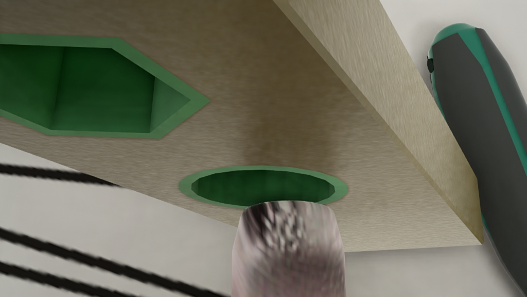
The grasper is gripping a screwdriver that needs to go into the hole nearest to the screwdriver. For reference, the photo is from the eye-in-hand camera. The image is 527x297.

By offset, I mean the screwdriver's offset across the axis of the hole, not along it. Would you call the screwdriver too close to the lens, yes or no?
No
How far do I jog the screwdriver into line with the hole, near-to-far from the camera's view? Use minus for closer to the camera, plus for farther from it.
-4.8 mm
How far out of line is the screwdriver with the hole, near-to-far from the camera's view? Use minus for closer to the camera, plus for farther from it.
+4.8 mm
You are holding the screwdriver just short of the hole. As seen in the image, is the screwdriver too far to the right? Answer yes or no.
Yes
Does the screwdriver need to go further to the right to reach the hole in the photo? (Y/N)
N
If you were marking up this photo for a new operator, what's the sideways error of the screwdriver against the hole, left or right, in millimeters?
Right, 4.3 mm
